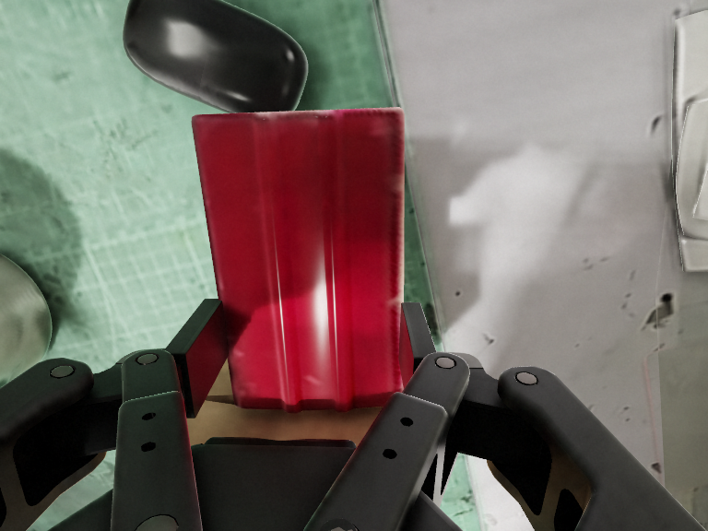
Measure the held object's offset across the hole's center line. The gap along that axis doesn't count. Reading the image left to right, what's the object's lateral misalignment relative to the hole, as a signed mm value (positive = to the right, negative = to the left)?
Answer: +14 mm

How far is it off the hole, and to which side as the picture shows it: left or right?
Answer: 14 mm to the right

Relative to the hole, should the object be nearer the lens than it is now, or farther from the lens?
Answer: Farther

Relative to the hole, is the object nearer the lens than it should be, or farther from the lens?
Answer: Nearer

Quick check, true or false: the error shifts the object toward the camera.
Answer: True
